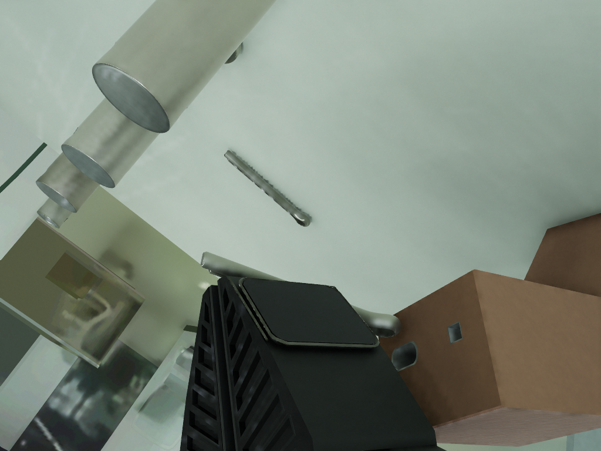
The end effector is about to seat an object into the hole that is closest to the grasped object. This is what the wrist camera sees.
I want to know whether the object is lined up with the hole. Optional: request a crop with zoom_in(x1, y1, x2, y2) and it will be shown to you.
zoom_in(340, 270, 460, 390)
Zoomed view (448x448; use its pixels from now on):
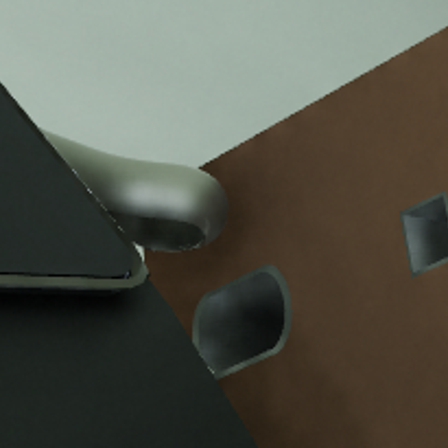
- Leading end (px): x=214, y=224
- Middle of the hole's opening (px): x=240, y=322
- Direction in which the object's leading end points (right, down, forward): [0.85, 0.35, 0.40]
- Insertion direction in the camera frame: [0.87, 0.20, 0.45]
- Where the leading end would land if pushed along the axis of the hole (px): x=238, y=228
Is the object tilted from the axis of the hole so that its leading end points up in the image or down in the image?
Down
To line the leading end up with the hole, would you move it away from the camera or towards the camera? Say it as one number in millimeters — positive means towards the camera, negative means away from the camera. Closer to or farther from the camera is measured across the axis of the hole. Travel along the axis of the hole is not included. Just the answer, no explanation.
1.2
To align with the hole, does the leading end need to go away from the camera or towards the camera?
Towards
